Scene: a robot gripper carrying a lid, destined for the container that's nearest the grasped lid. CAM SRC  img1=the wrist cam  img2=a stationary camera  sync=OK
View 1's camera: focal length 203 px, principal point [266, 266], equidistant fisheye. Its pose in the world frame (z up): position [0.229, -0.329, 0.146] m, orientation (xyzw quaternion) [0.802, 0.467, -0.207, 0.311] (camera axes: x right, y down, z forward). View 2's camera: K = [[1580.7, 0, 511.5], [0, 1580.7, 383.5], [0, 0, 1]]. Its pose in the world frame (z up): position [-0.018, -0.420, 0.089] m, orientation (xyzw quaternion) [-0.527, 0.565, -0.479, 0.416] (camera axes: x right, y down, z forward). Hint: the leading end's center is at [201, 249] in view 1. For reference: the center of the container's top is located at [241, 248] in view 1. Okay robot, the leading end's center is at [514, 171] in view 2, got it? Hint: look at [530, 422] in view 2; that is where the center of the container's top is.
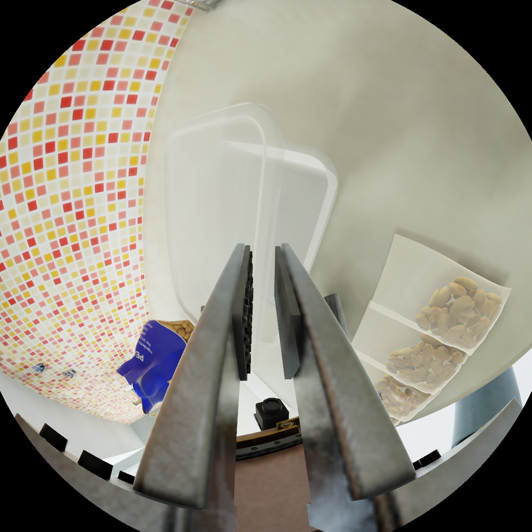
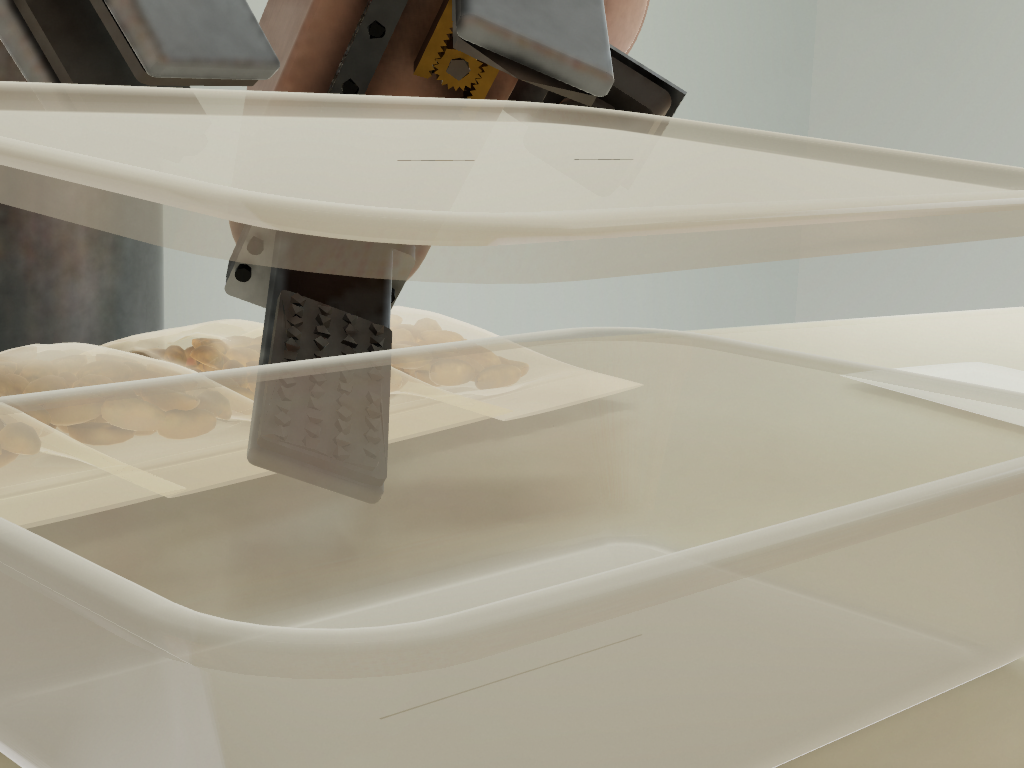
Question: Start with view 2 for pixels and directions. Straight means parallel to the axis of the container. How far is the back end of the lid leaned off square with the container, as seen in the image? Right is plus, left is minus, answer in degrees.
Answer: 3.7°

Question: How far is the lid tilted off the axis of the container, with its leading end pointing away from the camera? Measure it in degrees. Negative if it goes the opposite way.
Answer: 1.9

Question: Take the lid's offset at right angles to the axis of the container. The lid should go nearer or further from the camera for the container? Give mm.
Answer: Further, 7.7 mm.

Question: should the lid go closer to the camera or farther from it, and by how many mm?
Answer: farther from the camera, 7.7 mm

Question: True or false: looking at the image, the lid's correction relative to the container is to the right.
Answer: True

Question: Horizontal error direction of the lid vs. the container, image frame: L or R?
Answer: L

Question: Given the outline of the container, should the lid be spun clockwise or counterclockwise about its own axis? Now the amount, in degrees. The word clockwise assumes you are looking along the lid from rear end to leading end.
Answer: clockwise, 6.4°

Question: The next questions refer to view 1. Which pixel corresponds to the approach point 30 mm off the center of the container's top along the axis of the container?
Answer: [211, 259]

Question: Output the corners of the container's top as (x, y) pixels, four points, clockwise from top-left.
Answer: [210, 133], [346, 155], [274, 355], [197, 290]

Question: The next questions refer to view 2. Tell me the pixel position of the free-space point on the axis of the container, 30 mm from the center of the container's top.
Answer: [538, 212]

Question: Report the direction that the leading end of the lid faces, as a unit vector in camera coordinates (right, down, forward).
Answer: [-0.10, 0.97, 0.23]

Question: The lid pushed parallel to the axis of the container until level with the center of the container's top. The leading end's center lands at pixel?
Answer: [505, 434]

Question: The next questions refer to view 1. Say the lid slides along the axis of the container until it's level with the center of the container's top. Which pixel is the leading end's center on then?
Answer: [239, 237]

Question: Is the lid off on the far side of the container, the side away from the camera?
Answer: No

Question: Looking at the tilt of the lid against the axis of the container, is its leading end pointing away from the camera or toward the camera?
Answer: toward

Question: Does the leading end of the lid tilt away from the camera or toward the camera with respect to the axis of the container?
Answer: toward
